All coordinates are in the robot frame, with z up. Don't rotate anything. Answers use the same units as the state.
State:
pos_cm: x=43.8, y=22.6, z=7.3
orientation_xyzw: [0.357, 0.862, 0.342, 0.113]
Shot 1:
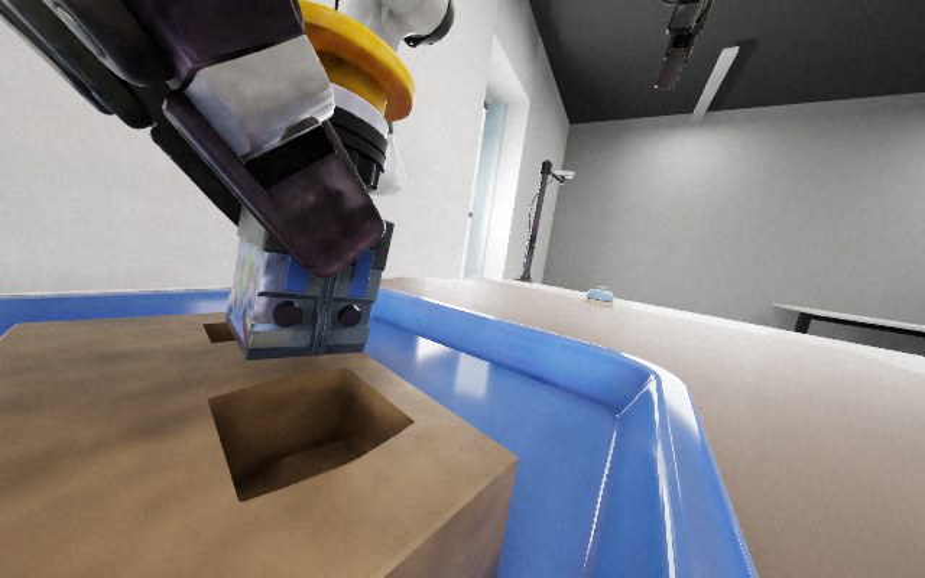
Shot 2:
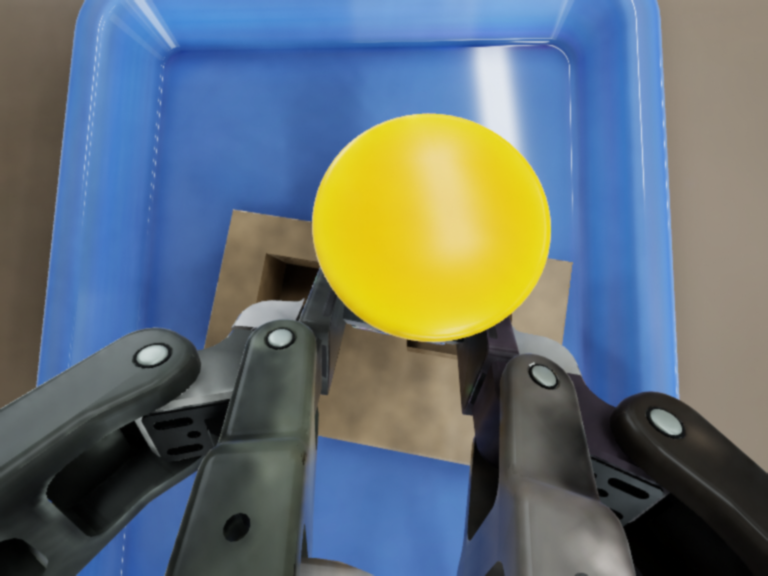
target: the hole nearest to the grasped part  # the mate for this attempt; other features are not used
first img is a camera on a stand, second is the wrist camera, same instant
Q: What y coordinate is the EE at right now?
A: 22.6

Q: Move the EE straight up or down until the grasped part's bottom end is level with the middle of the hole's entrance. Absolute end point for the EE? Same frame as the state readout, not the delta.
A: x=43.8, y=22.6, z=6.2

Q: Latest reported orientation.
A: [0.357, 0.862, 0.342, 0.113]

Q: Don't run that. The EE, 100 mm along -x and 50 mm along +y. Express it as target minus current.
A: x=-10.0, y=5.0, z=0.0
